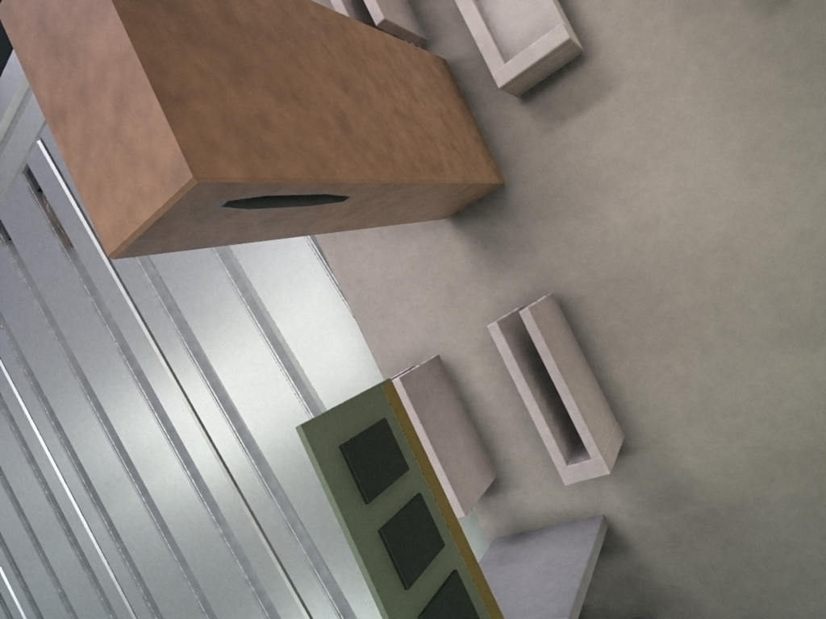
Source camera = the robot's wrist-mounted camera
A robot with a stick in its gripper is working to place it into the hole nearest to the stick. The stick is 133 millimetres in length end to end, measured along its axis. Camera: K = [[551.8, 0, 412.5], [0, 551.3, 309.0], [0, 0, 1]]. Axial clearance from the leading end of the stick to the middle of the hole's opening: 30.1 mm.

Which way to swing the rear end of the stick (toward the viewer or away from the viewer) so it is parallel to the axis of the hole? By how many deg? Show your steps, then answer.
If it were straight, the stick would be seen about 93° from end-on
It's seen about 92° from end-on
Its rear end leans 93 - 92 = 1° toward the viewer, so its leading end points away from the viewer
Final answer: Away, 1 degree

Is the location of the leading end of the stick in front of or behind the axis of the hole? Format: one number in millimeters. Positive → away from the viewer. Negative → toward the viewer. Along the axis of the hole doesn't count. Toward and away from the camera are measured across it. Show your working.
Leading end at (347, 399), hole at (294, 201)
Gap along the axis ≈ 30.1 mm
Pushed straight in, it lands at (273, 240)
Its miss has a component of 27.7 px away from the viewer
Scale that way ≈ 1.78 px/mm
Offset = 27.7 / 1.78 = 15.6 mm
Final answer: 15.6
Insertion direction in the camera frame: [-0.43, -0.90, 0.04]
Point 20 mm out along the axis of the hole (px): (352, 325)
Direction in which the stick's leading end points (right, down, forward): [-0.43, -0.90, 0.07]
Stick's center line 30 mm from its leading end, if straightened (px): (423, 562)
